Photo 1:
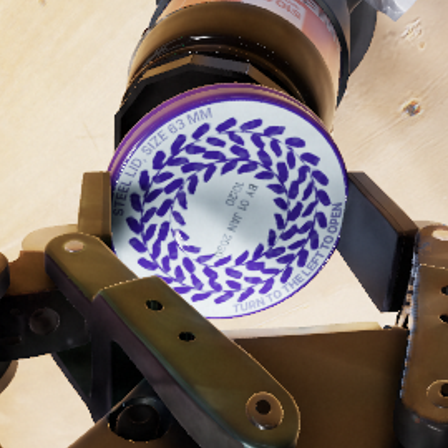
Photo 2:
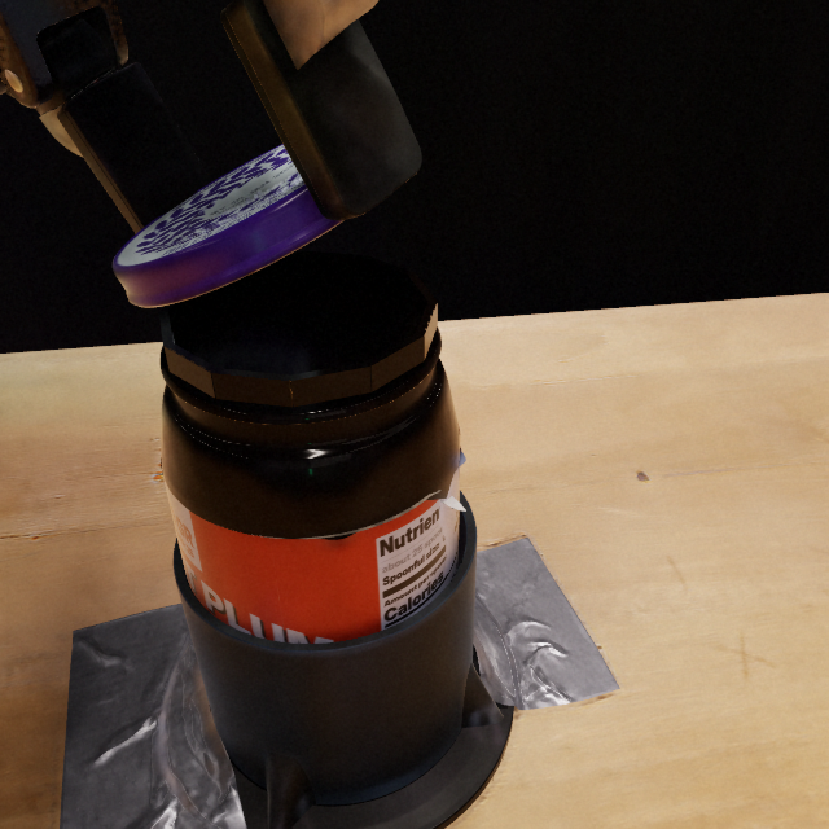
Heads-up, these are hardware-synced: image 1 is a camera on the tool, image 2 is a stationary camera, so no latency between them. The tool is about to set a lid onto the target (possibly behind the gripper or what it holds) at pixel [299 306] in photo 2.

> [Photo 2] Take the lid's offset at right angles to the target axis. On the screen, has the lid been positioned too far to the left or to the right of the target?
It has been positioned too far to the left.

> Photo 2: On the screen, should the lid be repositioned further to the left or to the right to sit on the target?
It should be repositioned further to the right.

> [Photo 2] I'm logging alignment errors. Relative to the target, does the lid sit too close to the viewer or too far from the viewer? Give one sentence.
It sits too far from the viewer.

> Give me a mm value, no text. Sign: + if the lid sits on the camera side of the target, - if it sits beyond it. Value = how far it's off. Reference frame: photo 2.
-8.4

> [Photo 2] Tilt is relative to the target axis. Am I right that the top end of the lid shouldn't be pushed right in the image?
No

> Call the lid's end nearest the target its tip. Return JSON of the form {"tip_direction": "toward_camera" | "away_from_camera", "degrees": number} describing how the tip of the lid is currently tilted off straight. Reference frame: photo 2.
{"tip_direction": "toward_camera", "degrees": 8}
